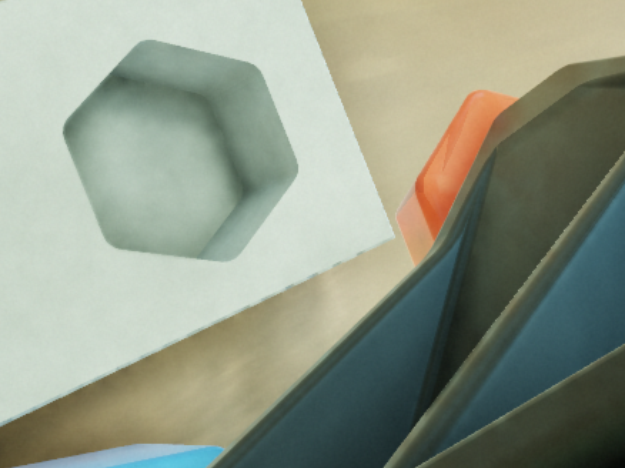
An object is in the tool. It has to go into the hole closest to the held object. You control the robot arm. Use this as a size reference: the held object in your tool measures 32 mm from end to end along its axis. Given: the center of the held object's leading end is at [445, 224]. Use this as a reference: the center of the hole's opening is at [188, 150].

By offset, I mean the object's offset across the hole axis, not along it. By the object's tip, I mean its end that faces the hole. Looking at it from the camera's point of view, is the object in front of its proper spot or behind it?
behind
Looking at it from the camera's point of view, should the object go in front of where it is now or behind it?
front
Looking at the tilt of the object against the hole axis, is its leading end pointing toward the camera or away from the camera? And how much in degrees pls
Toward, 4°
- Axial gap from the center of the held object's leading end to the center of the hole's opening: 24.9 mm
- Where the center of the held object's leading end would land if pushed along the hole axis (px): [350, 248]
